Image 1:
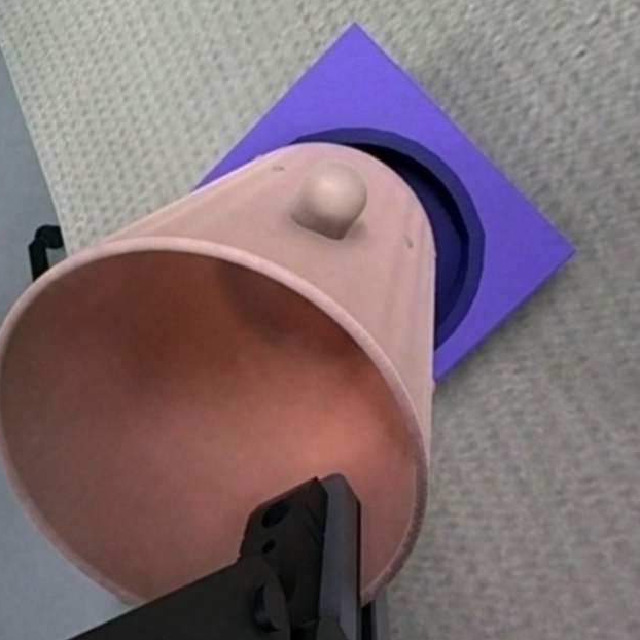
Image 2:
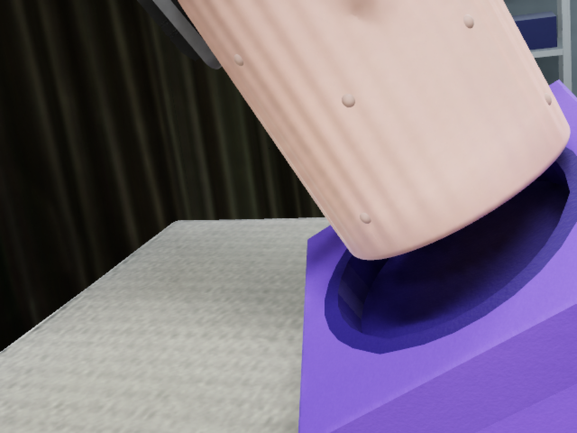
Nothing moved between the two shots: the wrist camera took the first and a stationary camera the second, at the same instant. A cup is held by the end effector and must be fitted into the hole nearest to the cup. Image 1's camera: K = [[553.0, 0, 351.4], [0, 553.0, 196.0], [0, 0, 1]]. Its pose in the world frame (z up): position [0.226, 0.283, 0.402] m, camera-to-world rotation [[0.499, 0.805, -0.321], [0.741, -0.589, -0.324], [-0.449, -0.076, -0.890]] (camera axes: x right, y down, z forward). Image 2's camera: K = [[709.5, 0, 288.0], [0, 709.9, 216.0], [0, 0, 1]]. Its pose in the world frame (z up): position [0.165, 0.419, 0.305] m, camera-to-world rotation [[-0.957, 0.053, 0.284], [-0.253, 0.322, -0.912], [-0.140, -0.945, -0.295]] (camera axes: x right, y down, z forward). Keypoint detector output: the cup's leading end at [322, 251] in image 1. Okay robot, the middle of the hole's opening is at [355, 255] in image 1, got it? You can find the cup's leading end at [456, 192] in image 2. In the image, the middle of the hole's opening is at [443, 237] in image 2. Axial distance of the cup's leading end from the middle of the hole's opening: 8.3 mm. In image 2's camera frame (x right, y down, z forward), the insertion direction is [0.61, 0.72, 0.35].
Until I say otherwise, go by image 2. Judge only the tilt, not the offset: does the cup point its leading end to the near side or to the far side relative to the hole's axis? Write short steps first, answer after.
If it were straight, the cup would be seen about 63° from end-on
It's seen about 75° from end-on
Its back end leans 75 - 63 = 12° to the far side, so its leading end points to the near side
Final answer: near side

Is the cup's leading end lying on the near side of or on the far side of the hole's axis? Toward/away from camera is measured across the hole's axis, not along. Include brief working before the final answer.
Image 2: leading end at [456, 192], hole at [443, 237]
Image 1: leading end at [322, 251], hole at [355, 255]
Let g be the gap along the axis, d the offset away from image 2's camera, and s the offset to the right in image 2
s ≈ 11.3 mm
In image 2 it looks 8.9 mm out along the axis: 0.87 g + 0.49 d - 0.01 s = 8.9
In image 1 it looks -10.9 mm across the axis (right is positive): -0.65 d - 0.76 s = -10.9
Solving: g = 8.4 mm, d = 3.6 mm
Final answer: far side

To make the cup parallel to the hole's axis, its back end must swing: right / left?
left
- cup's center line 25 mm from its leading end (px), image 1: [303, 282]
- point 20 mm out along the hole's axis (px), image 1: [357, 272]
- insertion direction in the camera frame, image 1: [-0.01, -0.15, 0.99]
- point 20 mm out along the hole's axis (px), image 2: [407, 190]
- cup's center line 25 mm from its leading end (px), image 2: [414, 123]
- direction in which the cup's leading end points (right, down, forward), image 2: [0.54, 0.82, 0.16]
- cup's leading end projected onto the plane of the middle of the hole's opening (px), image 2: [470, 211]
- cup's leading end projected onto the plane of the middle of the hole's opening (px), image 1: [323, 245]

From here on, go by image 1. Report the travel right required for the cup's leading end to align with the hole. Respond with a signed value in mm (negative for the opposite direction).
11.2

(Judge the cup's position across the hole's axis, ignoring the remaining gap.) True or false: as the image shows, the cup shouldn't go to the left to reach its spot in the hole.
True

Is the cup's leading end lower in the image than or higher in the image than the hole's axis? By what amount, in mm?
3.8 mm higher

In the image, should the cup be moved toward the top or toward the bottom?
Bottom
